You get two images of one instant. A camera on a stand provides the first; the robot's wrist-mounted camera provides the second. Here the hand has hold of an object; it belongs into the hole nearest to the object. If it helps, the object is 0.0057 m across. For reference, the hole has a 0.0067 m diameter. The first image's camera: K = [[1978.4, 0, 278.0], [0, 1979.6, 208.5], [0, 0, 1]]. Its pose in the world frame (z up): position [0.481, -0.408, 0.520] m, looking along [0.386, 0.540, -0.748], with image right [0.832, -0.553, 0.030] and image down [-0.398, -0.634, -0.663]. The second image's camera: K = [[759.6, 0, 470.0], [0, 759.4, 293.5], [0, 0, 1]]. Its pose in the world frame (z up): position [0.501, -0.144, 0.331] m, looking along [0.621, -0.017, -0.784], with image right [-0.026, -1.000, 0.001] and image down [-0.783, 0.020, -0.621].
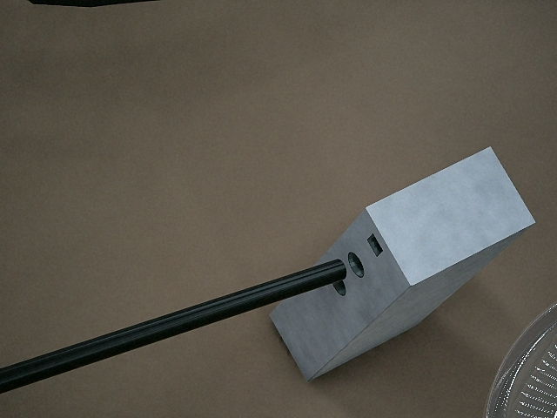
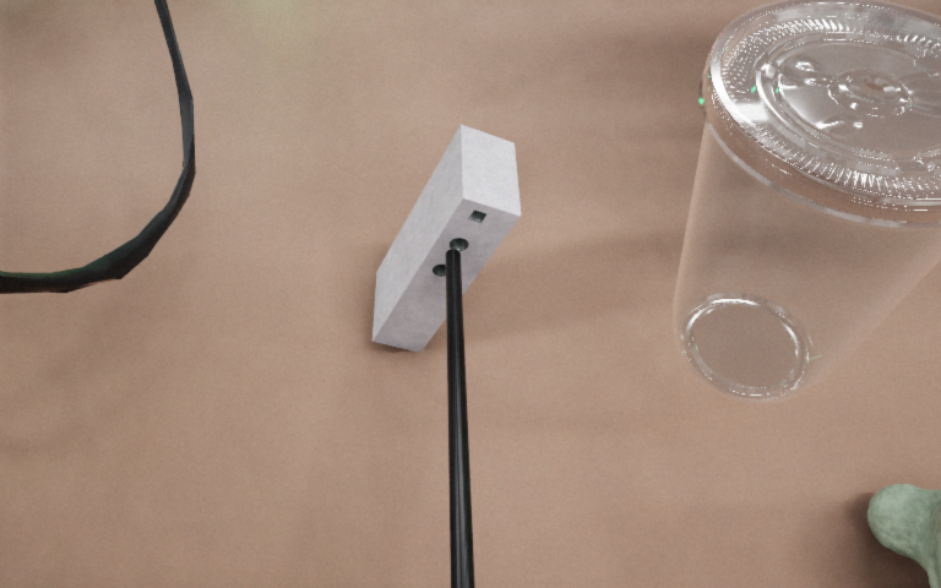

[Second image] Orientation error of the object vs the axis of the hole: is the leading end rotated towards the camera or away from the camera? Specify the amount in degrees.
Away, 13 deg

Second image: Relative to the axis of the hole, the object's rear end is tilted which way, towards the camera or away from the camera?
Towards

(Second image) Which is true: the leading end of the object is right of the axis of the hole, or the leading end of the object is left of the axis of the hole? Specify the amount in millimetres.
Left, 2 mm

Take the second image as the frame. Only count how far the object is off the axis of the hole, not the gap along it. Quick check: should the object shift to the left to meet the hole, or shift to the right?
It should shift to the right.

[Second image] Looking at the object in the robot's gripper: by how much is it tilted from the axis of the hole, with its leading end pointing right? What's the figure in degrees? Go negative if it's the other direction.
-1

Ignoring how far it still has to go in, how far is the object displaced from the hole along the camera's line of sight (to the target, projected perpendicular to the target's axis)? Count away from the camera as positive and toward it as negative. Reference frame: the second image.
+2 mm

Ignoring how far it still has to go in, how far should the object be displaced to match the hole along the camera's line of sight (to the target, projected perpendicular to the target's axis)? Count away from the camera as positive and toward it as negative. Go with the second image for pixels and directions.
-2 mm

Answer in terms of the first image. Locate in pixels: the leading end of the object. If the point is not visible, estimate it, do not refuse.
(339, 269)

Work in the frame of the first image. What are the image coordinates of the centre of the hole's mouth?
(356, 264)

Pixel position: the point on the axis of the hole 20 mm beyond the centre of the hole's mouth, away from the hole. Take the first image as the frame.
(293, 296)

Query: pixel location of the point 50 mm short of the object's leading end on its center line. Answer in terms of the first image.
(185, 320)

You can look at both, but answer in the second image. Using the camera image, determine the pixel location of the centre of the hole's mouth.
(458, 244)

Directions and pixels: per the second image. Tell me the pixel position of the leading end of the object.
(453, 255)

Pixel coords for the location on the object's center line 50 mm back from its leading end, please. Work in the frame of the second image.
(455, 343)

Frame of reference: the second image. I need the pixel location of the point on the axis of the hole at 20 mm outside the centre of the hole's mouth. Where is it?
(459, 285)

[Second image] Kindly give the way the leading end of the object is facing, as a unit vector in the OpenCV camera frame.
[-0.04, -0.62, 0.78]

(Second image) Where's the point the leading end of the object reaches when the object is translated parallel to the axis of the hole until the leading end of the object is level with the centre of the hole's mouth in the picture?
(452, 248)

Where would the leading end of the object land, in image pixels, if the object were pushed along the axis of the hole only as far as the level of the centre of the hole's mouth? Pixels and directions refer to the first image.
(350, 264)
